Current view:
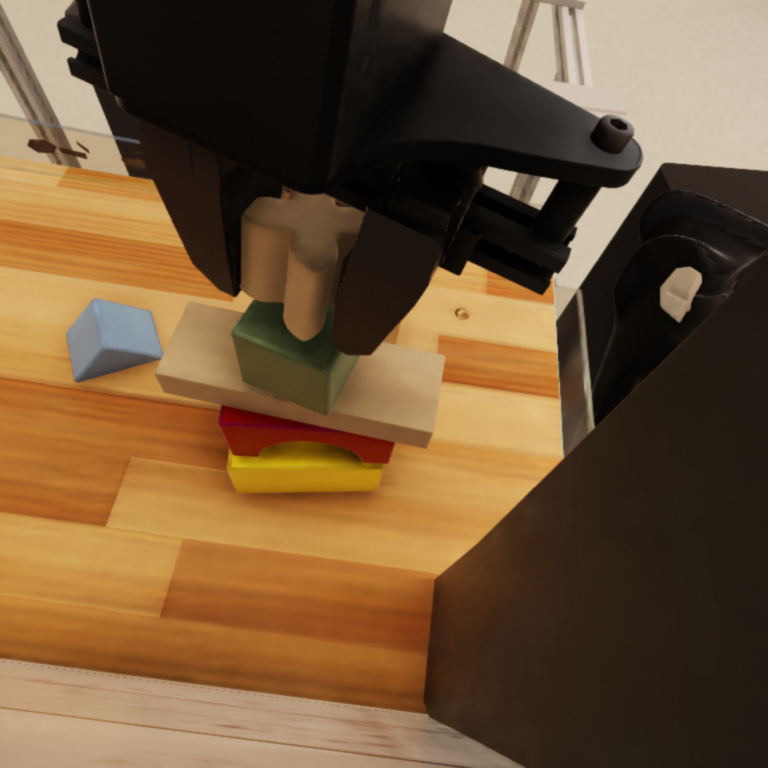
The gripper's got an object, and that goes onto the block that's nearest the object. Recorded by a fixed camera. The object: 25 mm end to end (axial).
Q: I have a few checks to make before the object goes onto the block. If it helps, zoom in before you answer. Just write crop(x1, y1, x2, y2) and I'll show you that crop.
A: crop(150, 120, 450, 420)
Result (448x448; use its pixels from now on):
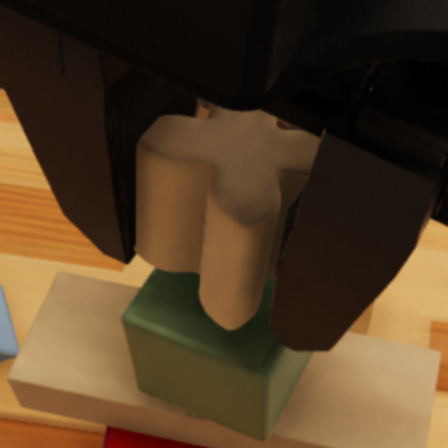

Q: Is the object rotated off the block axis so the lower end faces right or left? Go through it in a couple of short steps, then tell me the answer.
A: Lower end at x=229, y=255
20 mm back along its center line: x=241, y=170
If it were straight, that would be at x=224, y=171
The difference has a component of 17.2 px right
At about 6.69 px/mm, that's 17.2 / 6.69 = 2.6 mm
Its upper end leans asin(2.6 / 20) = 7° that way, so its lower end points left
=> left

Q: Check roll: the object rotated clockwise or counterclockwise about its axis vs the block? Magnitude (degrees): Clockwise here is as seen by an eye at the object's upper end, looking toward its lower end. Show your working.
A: Across its lower end, its midline runs from x=180, y=213 to x=280, y=300
Matched to the block, that would run from x=166, y=225 to x=293, y=285
So it's rolled about 19° clockwise
=> clockwise, 19°

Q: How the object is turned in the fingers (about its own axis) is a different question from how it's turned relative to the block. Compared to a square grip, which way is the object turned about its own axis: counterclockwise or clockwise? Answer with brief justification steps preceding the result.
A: Across its lower end, its midline runs from x=180, y=213 to x=280, y=300
Square in the fingers, that would run from x=166, y=225 to x=293, y=286
So it's rolled about 19° clockwise
=> clockwise

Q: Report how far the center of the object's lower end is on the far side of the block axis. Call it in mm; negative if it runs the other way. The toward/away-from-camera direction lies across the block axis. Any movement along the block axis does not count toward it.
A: 0.1

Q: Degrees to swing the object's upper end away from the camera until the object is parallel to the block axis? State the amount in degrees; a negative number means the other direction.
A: -1

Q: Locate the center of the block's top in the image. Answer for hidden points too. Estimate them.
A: x=228, y=286

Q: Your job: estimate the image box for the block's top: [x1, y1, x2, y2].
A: [117, 204, 331, 377]

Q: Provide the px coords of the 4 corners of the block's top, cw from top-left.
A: x=195, y=204, x=331, y=258, x=266, y=377, x=117, y=316

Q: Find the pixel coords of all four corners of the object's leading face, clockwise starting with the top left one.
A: x=125, y=246, x=230, y=182, x=327, y=264, x=227, y=339

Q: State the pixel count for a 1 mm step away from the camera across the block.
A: 4.5

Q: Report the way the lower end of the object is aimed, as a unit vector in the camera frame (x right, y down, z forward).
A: [-0.22, 0.50, 0.84]

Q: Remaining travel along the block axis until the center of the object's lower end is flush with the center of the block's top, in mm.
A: 8.6 mm

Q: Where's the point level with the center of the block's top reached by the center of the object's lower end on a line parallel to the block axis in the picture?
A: x=231, y=285
